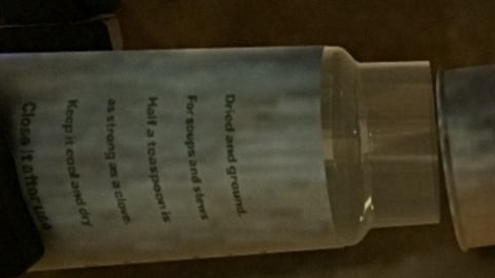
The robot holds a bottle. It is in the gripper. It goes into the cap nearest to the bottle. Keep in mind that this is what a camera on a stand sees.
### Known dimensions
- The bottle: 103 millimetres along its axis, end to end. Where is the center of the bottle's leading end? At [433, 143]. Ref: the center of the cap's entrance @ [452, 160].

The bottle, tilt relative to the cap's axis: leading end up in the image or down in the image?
down
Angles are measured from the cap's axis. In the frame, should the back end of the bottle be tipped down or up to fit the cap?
down
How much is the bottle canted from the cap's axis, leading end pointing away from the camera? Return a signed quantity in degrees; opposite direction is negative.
+8
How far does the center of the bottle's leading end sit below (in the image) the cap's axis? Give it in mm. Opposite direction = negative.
-4.4
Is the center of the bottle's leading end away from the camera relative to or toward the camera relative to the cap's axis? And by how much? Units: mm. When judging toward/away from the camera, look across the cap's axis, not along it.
Unclear from this view: probably between 2.0 mm toward and 10.0 mm away. A closer look or another angle would help.
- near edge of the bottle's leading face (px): [437, 142]
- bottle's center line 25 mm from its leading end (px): [317, 149]
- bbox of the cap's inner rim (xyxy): [437, 70, 464, 248]
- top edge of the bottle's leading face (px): [428, 61]
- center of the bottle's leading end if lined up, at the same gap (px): [435, 162]
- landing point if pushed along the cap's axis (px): [450, 141]
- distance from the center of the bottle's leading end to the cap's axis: 4.7 mm
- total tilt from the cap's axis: 9°
